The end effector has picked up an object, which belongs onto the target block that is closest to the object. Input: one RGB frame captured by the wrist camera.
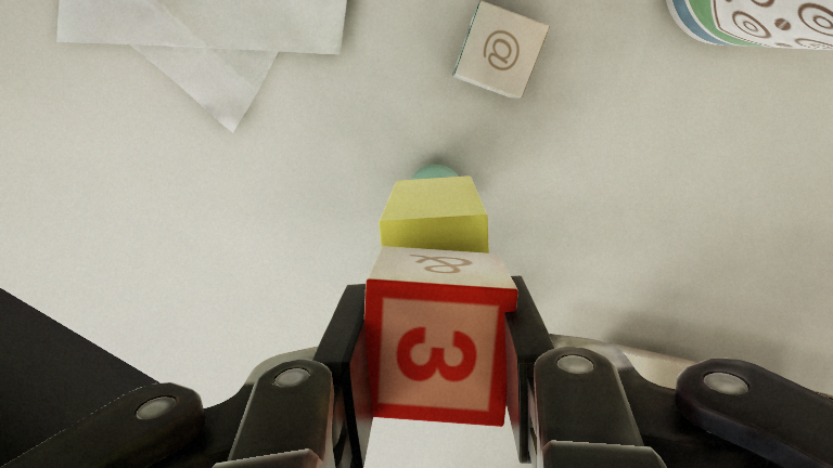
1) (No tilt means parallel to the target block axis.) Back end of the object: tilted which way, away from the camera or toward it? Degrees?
Toward the camera, 5°
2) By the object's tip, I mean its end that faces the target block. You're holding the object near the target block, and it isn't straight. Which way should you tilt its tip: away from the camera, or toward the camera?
toward
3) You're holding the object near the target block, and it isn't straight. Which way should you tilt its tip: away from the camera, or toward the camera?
toward
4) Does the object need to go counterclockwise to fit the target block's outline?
Yes
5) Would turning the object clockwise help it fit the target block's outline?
No.
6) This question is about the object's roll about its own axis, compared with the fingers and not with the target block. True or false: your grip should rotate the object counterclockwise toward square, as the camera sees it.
True
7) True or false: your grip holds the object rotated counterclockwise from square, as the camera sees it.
False
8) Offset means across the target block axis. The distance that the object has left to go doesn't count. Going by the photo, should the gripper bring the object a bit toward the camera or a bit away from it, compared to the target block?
A bit toward the camera, 7.8 mm.
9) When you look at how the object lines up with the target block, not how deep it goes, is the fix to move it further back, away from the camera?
No
